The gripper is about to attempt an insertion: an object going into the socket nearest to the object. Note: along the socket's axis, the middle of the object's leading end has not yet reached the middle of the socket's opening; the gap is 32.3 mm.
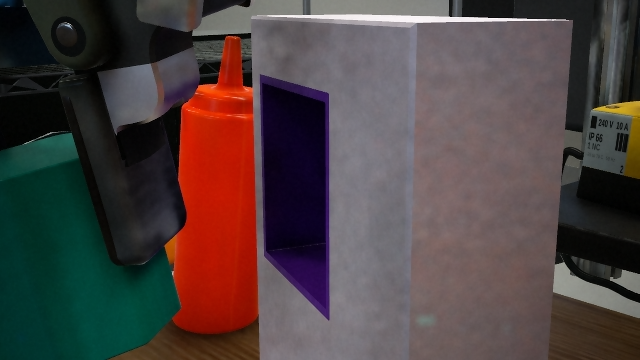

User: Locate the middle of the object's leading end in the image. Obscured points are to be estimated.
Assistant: (150, 216)
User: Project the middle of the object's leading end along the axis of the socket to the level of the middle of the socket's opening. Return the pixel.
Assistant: (287, 201)
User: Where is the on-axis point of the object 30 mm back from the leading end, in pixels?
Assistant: (9, 262)
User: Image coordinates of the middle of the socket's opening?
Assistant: (291, 187)
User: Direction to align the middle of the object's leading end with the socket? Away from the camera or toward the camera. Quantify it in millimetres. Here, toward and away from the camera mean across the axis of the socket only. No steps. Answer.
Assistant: toward, 3.8 mm
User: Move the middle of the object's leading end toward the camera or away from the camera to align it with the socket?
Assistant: toward
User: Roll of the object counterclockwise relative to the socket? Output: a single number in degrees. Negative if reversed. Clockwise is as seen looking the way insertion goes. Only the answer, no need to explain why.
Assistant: 2.2
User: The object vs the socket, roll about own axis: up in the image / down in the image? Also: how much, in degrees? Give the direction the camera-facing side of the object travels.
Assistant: up, 2.2 degrees
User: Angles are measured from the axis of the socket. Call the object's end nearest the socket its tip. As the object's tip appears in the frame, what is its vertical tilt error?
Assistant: Tip tilted up
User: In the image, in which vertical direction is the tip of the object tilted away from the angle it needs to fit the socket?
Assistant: Up
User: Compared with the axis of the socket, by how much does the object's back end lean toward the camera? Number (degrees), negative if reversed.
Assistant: 2.1
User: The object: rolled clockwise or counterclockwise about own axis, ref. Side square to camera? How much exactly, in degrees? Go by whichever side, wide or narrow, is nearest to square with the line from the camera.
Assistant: clockwise, 15.8 degrees
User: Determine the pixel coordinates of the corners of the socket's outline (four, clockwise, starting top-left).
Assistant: (262, 82), (325, 102), (326, 309), (266, 251)
